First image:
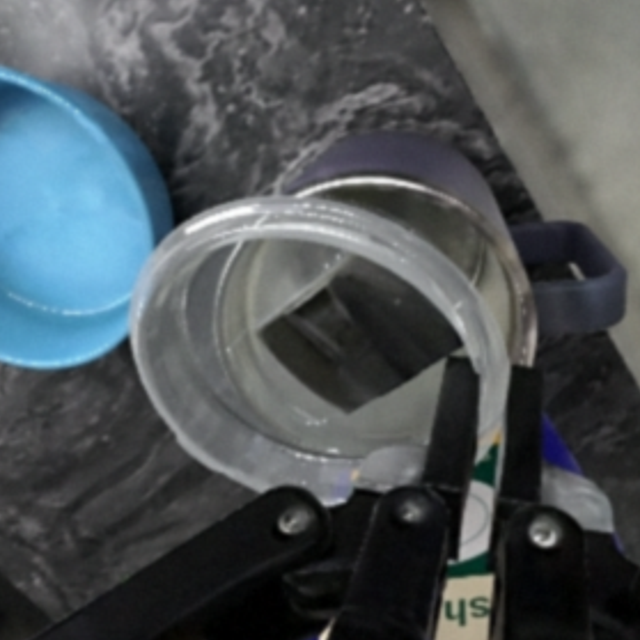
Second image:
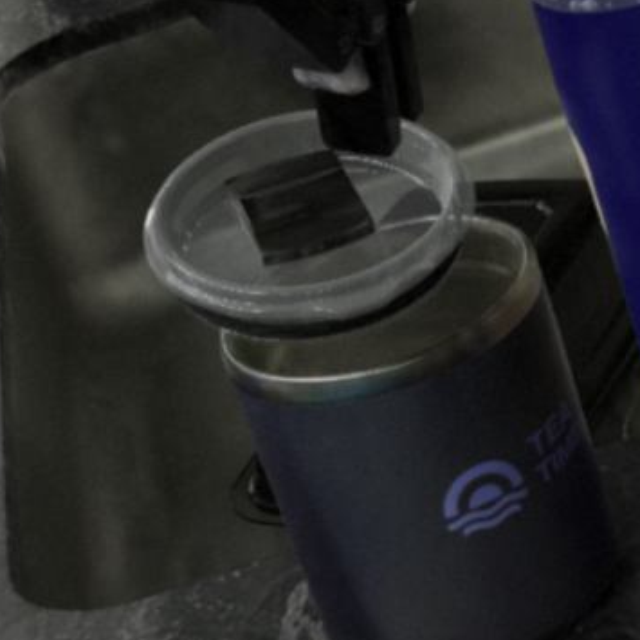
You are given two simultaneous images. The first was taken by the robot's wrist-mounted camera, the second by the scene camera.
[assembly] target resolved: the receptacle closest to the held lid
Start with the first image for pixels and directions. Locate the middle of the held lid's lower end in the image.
[326, 342]
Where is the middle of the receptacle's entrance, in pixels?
[369, 341]
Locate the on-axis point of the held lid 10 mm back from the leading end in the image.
[316, 367]
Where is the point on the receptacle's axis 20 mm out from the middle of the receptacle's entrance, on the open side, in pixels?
[362, 375]
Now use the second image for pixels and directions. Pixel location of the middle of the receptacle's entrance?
[374, 293]
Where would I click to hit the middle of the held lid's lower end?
[317, 255]
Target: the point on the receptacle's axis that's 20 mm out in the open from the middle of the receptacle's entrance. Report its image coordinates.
[353, 229]
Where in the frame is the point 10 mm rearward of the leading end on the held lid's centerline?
[311, 225]
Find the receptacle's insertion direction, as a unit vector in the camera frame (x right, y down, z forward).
[0.27, 0.83, 0.49]
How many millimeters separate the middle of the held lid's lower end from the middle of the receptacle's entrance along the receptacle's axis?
17 mm
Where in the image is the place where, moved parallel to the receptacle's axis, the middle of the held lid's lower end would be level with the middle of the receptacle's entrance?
[336, 311]
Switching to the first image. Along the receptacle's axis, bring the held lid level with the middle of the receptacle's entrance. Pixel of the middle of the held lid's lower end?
[336, 315]
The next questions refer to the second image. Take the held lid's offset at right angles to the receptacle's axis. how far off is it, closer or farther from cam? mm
closer, 3 mm
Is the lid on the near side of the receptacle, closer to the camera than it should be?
Yes
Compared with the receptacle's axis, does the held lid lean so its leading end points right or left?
left
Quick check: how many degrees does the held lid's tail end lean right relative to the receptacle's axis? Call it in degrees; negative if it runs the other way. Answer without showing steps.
7
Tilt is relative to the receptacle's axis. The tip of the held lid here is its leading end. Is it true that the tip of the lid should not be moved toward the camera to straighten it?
No
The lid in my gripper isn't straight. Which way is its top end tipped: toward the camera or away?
Toward the camera.
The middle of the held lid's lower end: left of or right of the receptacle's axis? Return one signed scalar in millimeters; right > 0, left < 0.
-11
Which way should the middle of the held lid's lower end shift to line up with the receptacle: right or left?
right
